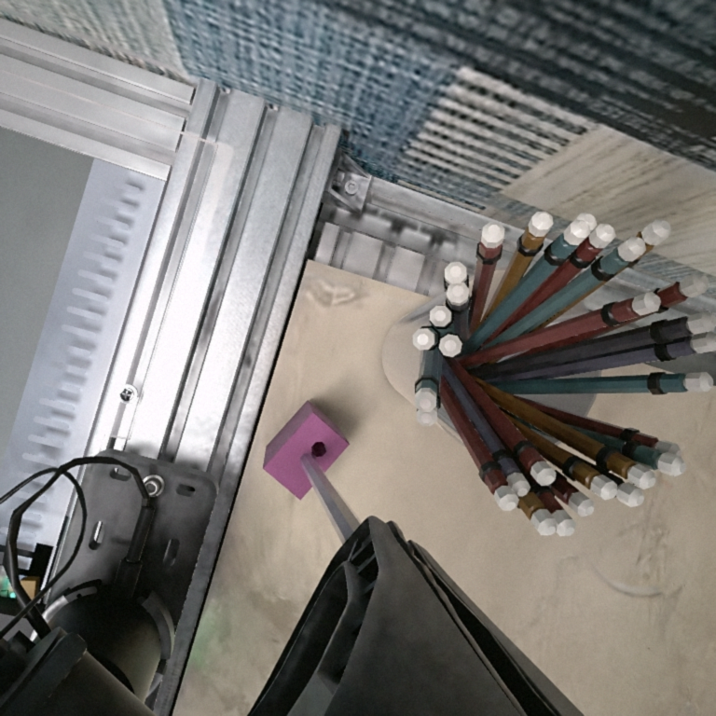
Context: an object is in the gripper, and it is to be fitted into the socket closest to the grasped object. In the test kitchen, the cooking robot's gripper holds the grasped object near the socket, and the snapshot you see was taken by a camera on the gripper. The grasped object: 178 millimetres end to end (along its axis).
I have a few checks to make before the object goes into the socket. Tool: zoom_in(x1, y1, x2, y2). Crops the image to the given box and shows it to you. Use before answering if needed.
zoom_in(260, 410, 360, 510)
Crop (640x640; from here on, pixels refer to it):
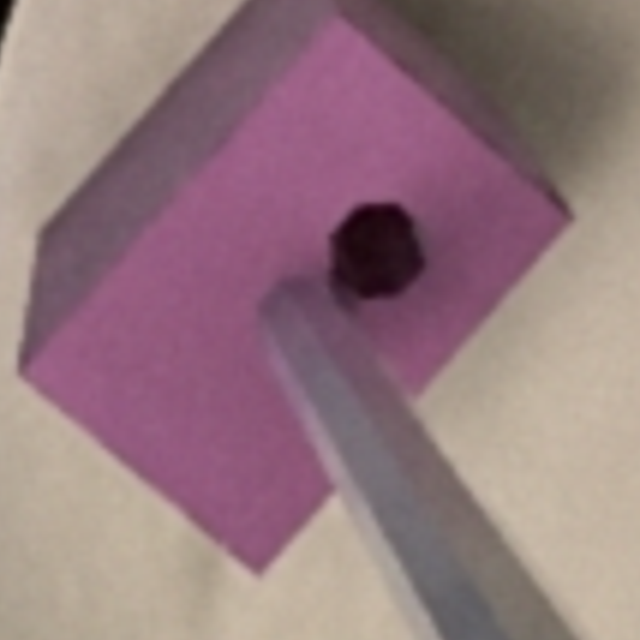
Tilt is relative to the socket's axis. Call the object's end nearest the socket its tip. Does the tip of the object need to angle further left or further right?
Further right
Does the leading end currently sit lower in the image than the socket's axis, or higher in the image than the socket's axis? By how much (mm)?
lower, 4.6 mm
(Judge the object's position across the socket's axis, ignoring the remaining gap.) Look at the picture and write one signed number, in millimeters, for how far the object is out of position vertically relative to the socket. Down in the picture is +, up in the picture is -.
+4.6 mm
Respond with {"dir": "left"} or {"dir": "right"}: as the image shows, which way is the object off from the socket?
{"dir": "left"}
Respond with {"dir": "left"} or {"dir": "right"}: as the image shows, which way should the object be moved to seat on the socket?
{"dir": "right"}
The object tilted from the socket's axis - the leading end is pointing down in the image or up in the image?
down
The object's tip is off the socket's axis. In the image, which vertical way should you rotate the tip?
Up
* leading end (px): [298, 317]
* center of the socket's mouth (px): [378, 250]
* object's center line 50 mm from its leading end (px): [366, 426]
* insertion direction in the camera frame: [-0.14, -0.03, 0.99]
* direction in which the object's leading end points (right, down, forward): [-0.19, 0.05, 0.98]
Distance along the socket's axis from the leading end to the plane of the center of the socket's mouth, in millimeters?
Can't tell exactly when looking along the axis: roughly 0 to 22 mm. A look from the side would help.
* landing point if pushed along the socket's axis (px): [296, 309]
